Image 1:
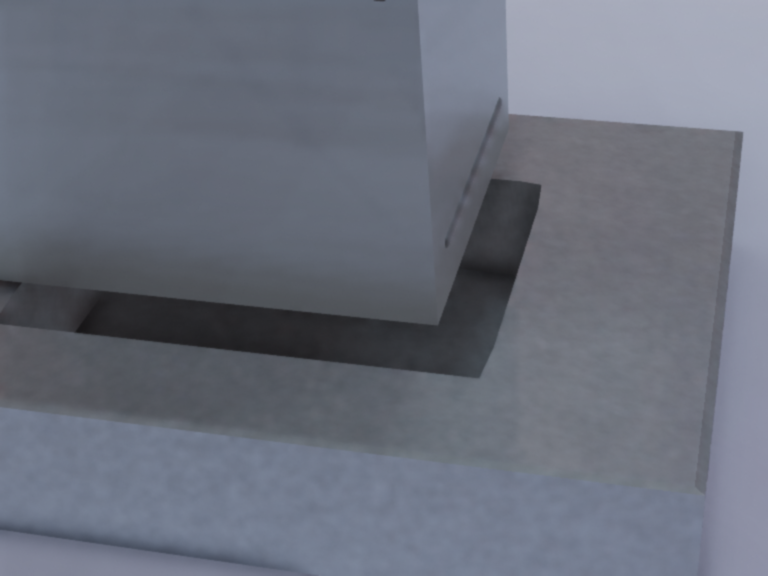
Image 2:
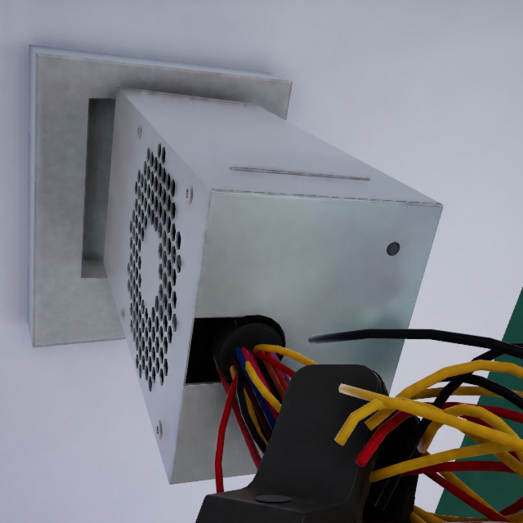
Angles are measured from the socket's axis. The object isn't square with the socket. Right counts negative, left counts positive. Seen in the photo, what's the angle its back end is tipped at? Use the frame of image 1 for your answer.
2.6°
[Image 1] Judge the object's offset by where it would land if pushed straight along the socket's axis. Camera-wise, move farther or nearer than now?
Nearer
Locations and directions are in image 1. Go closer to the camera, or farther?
Closer.
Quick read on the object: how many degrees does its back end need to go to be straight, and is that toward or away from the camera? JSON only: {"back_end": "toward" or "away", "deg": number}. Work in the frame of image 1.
{"back_end": "away", "deg": 4.2}
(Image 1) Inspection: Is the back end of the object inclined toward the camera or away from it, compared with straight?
The back end is inclined 4.2° toward the camera.
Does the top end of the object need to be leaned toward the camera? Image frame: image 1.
No
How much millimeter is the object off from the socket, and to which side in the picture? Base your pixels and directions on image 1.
4 mm to the left
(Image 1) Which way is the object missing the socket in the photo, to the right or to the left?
It's missing it to the left.
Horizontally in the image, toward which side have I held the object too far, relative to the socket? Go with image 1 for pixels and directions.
The left.
